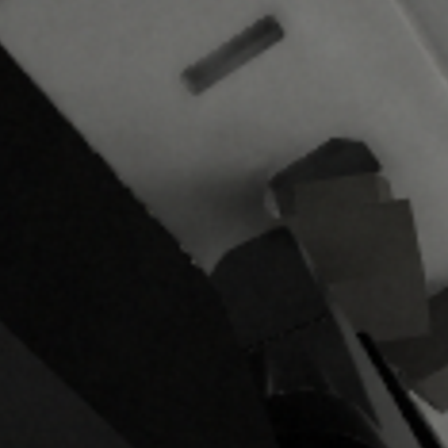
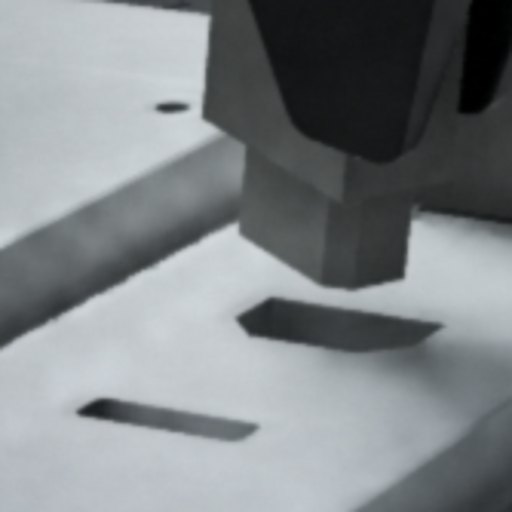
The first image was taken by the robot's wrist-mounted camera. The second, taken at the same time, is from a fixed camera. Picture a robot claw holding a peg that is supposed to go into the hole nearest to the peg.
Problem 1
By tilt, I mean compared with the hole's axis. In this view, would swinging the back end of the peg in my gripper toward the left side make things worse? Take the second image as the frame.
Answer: No
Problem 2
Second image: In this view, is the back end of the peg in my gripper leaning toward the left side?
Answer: No
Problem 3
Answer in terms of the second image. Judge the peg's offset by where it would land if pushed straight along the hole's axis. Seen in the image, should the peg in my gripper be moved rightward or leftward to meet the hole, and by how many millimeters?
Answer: Rightward, 1.2 mm
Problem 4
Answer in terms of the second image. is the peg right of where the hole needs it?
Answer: no
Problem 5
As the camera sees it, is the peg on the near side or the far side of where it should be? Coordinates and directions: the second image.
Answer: the far side
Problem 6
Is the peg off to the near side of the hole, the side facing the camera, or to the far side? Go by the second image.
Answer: far
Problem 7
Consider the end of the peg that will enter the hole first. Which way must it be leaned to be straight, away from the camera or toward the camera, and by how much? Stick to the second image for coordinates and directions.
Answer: Toward the camera, 6°
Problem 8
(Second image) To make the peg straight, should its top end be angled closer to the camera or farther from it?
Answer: It should be angled farther from the camera.
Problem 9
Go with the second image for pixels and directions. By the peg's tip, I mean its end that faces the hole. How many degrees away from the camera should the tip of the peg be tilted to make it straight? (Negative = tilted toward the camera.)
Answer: -6°
